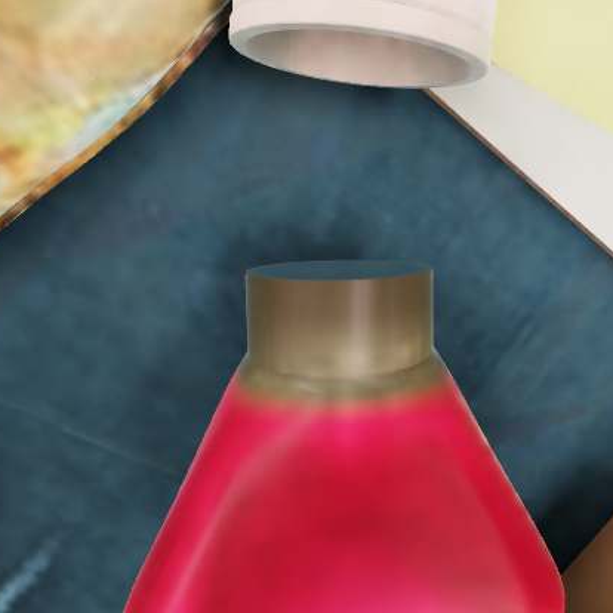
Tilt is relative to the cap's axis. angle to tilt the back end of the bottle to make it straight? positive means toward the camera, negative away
-10°
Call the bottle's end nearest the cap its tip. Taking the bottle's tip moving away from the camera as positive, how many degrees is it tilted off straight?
10°
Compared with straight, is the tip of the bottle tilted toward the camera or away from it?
The tip is tilted 10° away from the camera.
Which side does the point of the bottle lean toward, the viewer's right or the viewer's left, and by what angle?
The viewer's left, 7°
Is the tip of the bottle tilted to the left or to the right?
The tip is tilted to the left.
